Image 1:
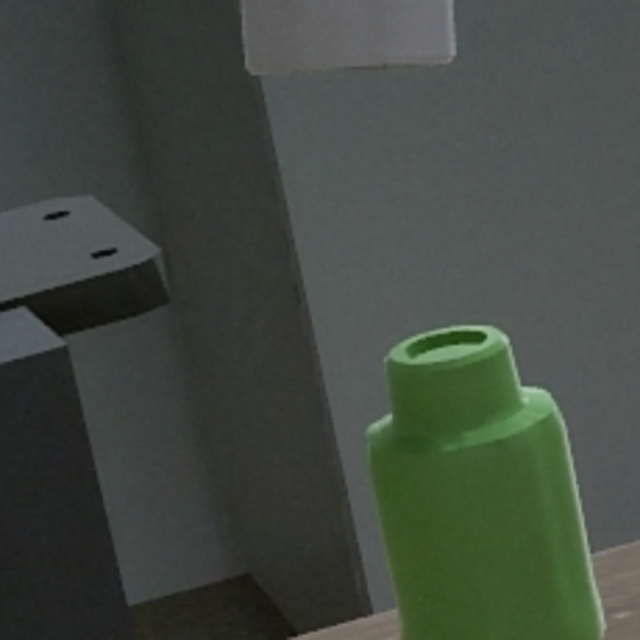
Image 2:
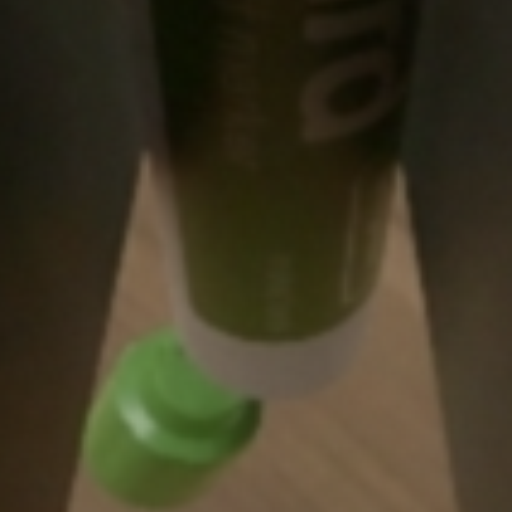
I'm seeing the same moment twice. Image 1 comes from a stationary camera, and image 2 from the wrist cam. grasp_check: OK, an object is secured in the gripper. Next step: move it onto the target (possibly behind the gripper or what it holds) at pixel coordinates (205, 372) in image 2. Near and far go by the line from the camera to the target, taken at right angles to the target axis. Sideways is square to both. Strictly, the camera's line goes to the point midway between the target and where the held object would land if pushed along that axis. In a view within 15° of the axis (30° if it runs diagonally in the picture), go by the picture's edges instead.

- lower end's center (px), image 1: [351, 68]
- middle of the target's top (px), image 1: [445, 344]
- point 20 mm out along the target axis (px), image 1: [398, 112]
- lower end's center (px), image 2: [274, 314]
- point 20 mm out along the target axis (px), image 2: [255, 299]
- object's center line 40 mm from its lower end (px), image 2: [273, 60]
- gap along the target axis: 24.1 mm
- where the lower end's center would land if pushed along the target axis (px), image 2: [210, 401]
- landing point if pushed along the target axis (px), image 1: [408, 347]

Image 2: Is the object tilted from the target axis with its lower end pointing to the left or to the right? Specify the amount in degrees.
right, 13.3°

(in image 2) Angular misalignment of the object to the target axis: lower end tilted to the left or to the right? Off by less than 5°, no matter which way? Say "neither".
right

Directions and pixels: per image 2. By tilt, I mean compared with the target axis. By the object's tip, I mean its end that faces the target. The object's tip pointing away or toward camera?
away

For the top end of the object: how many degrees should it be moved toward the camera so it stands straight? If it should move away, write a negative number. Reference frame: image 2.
-8.4°

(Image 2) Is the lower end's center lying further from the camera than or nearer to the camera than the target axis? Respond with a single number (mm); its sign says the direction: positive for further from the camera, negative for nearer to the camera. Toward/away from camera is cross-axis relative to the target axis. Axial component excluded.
-2.5

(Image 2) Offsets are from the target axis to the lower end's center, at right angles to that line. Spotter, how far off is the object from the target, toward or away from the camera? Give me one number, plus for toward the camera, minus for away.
+2.5 mm
